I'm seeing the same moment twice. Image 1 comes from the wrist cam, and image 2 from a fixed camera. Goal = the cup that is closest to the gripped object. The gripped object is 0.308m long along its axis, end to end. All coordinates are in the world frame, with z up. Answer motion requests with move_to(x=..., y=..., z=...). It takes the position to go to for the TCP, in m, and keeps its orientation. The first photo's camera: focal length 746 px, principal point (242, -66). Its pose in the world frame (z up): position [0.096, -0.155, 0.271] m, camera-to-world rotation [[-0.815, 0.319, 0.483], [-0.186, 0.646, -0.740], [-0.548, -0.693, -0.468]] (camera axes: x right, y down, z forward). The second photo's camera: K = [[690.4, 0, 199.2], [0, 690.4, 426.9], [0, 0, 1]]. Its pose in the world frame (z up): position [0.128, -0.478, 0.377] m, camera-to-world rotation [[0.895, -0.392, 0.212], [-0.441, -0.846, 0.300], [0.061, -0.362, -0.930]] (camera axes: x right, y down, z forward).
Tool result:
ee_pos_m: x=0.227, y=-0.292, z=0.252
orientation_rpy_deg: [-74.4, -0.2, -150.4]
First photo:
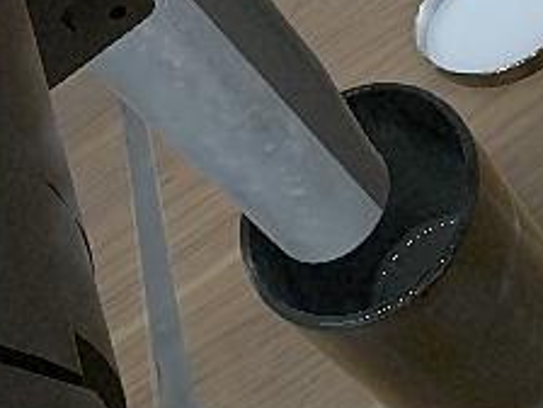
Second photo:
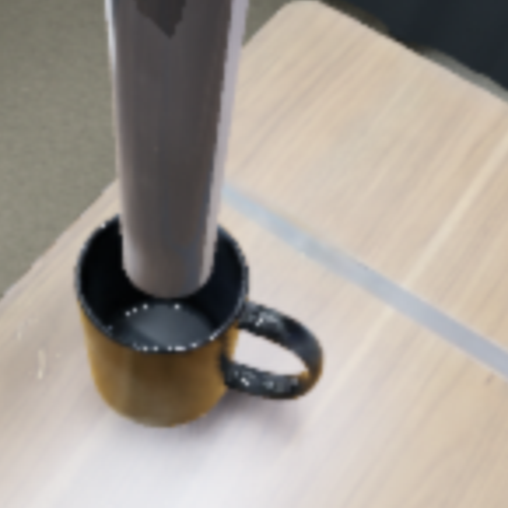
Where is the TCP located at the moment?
x=0.227, y=-0.292, z=0.252
